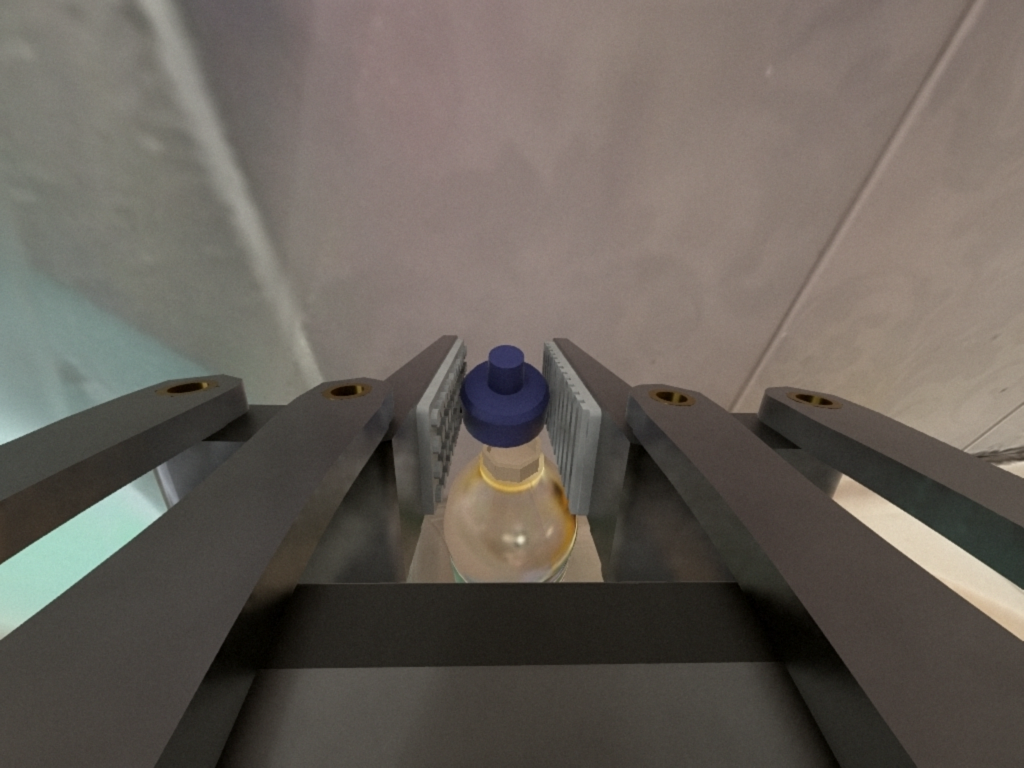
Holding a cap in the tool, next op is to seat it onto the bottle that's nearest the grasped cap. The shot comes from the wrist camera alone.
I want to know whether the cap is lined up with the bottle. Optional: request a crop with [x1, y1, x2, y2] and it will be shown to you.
[390, 320, 610, 540]
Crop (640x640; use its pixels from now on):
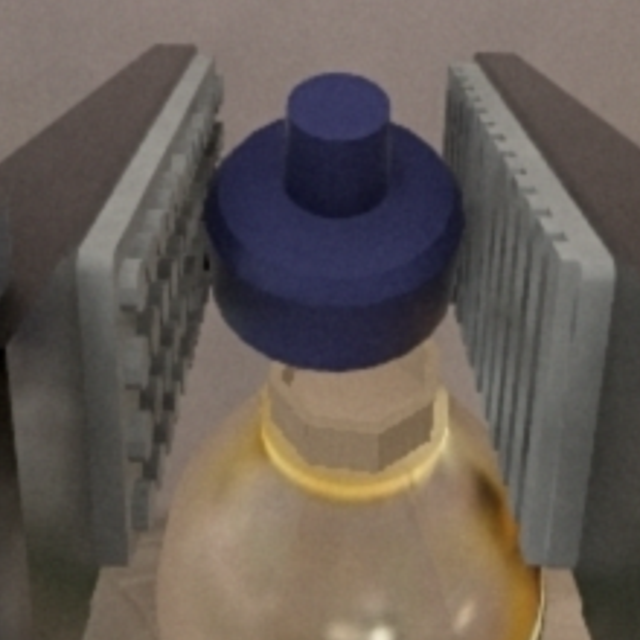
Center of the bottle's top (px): (356, 363)
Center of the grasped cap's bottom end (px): (333, 269)
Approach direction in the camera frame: [-0.01, 0.79, 0.62]
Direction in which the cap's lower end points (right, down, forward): [-0.04, 0.70, 0.71]
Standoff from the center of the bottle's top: 15 mm
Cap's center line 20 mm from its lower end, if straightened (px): (333, 105)
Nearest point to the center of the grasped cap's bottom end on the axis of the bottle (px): (358, 266)
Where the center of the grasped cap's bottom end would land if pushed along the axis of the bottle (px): (333, 366)
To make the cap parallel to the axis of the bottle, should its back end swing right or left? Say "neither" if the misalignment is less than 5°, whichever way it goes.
neither
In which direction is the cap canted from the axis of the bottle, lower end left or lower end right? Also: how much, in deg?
Left, 1°
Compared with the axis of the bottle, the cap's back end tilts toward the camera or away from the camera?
Toward
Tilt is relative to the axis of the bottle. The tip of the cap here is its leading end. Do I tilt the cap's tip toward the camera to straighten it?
Yes.
